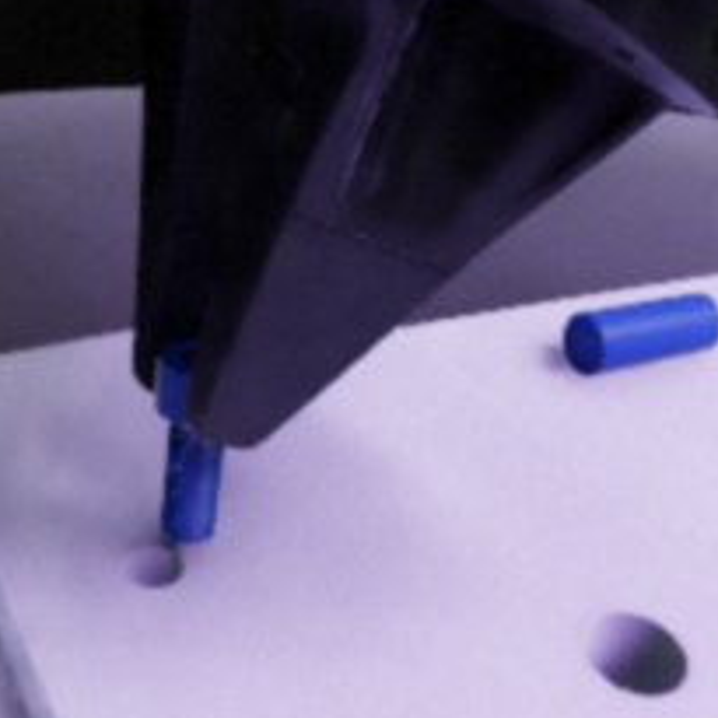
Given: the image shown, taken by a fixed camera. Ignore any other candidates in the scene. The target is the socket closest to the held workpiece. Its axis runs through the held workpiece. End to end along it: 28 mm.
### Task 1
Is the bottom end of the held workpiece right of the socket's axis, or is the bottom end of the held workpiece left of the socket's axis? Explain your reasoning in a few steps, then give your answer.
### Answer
Leading end at (187, 529), socket at (153, 566)
Gap along the axis ≈ 2.6 mm
Pushed straight in, it lands at (186, 543)
Its miss has a component of 32.7 px right
Scale that way ≈ 6.66 px/mm
Offset = 32.7 / 6.66 = 4.9 mm
So: right

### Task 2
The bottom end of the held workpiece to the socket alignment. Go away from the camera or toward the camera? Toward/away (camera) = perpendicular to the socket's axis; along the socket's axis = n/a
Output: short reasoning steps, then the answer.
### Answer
Leading end at (187, 529), socket at (153, 566)
Gap along the axis ≈ 2.6 mm
Pushed straight in, it lands at (186, 543)
Its miss has a component of 24.8 px away from the camera
Scale that way ≈ 4.21 px/mm
Offset = 24.8 / 4.21 = 5.9 mm
So: toward

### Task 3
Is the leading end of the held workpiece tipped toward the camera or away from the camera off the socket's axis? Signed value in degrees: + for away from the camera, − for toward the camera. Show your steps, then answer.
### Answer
If it were straight, the held workpiece would be seen about 53° from end-on
It's seen about 55° from end-on
Its tail end leans 55 - 53 = 2° away from the camera, so its leading end points toward the camera
So: -2

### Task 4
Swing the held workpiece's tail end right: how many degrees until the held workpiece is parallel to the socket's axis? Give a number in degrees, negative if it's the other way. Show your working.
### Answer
Leading end at (187, 529)
10 mm back along its center line: (192, 472)
If it were straight, that would be at (189, 473)
The difference has a component of 2.7 px right
At about 6.89 px/mm, that's 2.7 / 6.89 = 0.4 mm
Its tail end leans asin(0.4 / 10) = 2° that way, so its leading end points left
So: -2
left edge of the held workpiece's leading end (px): (160, 527)
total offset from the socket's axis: 7.7 mm
